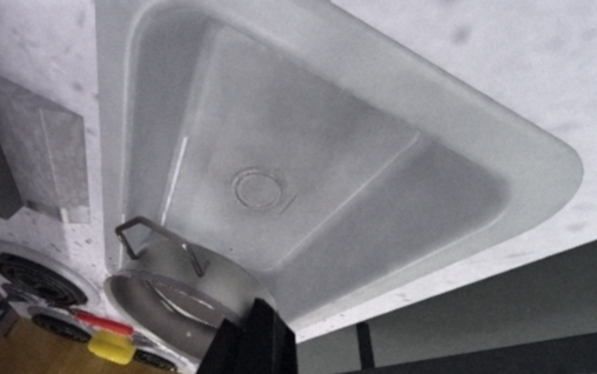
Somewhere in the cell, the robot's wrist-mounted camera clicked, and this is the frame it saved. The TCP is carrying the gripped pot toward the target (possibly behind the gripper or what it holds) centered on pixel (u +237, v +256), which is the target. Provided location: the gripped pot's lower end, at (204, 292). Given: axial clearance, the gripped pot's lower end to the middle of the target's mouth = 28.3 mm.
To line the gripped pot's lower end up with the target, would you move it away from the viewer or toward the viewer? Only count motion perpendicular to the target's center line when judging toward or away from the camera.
toward
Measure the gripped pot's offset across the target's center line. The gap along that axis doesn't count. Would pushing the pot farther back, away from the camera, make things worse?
Yes
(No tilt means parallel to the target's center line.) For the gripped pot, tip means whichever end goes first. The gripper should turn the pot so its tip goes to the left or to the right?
So the tip goes to the left.
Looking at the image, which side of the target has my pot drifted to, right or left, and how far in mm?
Left, 14.8 mm
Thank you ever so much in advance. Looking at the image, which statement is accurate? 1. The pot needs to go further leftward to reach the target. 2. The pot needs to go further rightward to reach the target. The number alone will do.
2
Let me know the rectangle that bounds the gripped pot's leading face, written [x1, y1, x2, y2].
[139, 237, 278, 332]
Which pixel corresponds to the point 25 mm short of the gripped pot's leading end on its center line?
(184, 329)
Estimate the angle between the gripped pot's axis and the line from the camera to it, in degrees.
65.0 degrees
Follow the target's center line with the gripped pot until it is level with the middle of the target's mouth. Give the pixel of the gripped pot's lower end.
(215, 255)
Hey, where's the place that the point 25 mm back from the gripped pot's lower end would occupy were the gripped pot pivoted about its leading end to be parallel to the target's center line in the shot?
(191, 332)
